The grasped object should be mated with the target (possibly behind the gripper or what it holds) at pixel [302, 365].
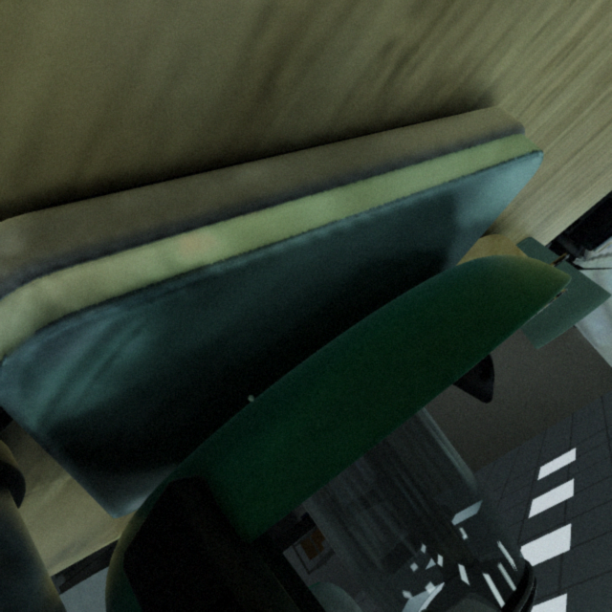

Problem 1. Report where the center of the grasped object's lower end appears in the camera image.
[318, 392]

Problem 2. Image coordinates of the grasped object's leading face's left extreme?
[157, 515]

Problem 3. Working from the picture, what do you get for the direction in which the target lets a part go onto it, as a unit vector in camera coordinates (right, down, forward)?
[-0.57, -0.75, 0.34]

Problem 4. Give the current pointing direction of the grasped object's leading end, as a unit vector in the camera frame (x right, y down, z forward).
[-0.59, -0.75, 0.29]

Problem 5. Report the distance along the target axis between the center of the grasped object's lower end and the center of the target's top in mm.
6.9 mm

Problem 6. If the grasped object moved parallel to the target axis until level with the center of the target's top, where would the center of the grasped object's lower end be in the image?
[308, 378]

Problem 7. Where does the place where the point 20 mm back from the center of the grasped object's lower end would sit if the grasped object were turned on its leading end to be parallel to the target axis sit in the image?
[348, 435]

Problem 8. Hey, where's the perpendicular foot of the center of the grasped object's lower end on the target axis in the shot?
[313, 381]

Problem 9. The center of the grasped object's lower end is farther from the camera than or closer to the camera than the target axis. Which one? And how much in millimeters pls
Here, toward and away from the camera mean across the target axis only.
Farther, 24.8 mm

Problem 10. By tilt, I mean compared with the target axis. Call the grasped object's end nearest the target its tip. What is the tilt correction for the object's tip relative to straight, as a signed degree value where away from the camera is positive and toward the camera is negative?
+2.6°
